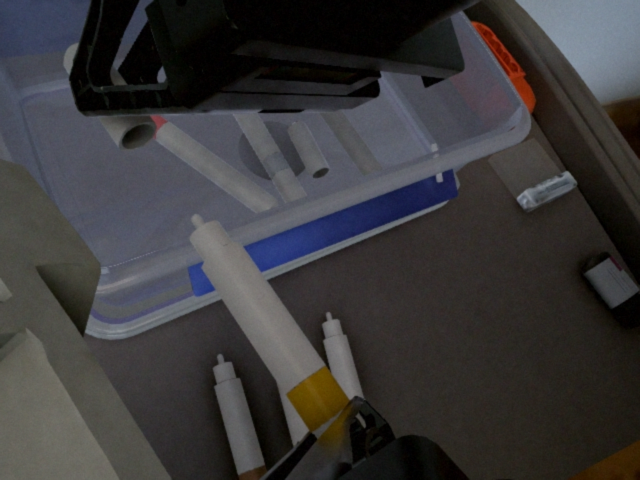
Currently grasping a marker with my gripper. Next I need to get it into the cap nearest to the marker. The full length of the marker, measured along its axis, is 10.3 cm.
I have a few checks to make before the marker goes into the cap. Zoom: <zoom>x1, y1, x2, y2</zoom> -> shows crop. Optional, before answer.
<zoom>10, 40, 290, 320</zoom>
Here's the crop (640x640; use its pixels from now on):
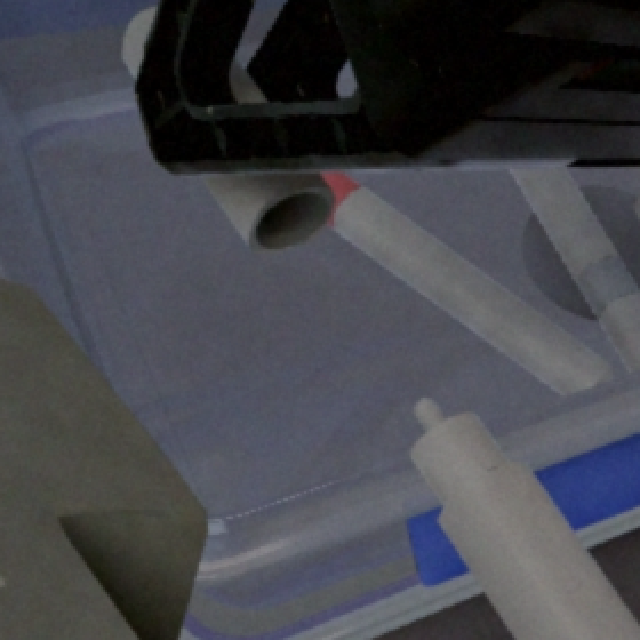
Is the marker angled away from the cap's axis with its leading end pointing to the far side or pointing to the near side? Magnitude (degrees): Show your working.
If it were straight, the marker would be seen about 67° from end-on
It's seen about 66° from end-on
Its back end leans 67 - 66 = 1° to the near side, so its leading end points to the far side
Answer: far side, 1°
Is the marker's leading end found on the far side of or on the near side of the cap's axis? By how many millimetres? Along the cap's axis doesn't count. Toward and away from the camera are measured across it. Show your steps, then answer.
Leading end at [419, 401], cap at [292, 220]
Gap along the axis ≈ 31.8 mm
Pushed straight in, it lands at [298, 227]
Its miss has a component of 8.8 px to the far side
Scale that way ≈ 4.01 px/mm
Offset = 8.8 / 4.01 = 2.2 mm
Answer: far side, 2.2 mm
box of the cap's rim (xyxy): [255, 192, 328, 248]
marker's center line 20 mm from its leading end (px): [499, 518]
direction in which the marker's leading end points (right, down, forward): [-0.58, -0.78, 0.24]
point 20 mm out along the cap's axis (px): [368, 329]
